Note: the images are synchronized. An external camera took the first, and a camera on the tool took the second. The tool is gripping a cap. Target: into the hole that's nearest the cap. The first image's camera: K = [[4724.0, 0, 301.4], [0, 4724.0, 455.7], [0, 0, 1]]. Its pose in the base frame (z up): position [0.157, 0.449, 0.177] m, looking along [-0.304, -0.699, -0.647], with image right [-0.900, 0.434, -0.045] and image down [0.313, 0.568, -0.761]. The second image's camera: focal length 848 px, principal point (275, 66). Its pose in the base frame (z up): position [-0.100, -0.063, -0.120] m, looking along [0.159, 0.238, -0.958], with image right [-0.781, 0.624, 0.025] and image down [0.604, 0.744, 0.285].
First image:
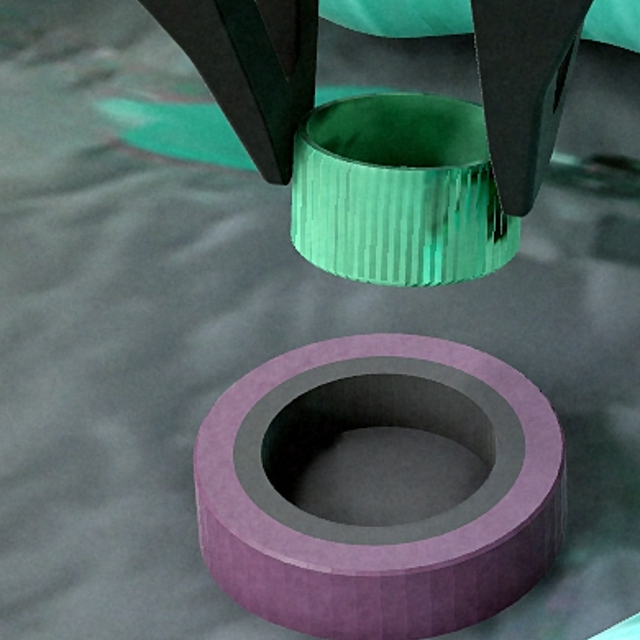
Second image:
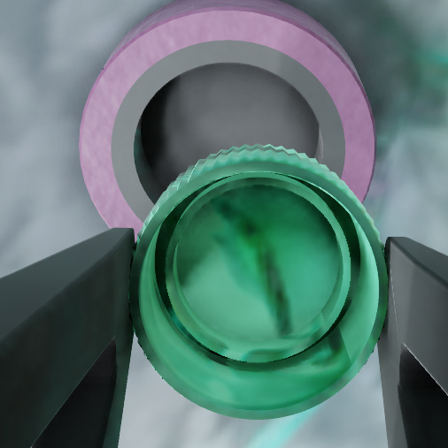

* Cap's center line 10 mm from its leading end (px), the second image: (258, 275)
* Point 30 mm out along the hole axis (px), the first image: (371, 284)
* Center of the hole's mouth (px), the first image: (379, 448)
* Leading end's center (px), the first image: (405, 245)
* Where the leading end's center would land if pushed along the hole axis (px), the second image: (256, 152)
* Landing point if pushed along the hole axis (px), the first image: (413, 452)
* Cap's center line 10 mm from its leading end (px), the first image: (407, 178)

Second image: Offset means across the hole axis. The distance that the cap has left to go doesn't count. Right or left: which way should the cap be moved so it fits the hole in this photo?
left

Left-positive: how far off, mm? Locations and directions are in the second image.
-5.0 mm
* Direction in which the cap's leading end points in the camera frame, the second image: [-0.03, -0.01, 1.00]

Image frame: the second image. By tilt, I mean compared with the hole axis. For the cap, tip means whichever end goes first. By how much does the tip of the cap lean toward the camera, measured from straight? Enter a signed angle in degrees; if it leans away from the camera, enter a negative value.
-16°

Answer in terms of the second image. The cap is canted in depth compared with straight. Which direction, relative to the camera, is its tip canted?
Away from the camera
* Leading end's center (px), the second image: (257, 257)
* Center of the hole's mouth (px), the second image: (228, 152)
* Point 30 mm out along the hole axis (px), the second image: (223, 231)

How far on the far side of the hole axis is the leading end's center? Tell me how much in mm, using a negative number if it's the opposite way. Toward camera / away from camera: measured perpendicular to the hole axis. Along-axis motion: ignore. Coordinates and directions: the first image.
-1.2

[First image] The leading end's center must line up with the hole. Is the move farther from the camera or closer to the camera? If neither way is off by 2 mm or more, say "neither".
neither
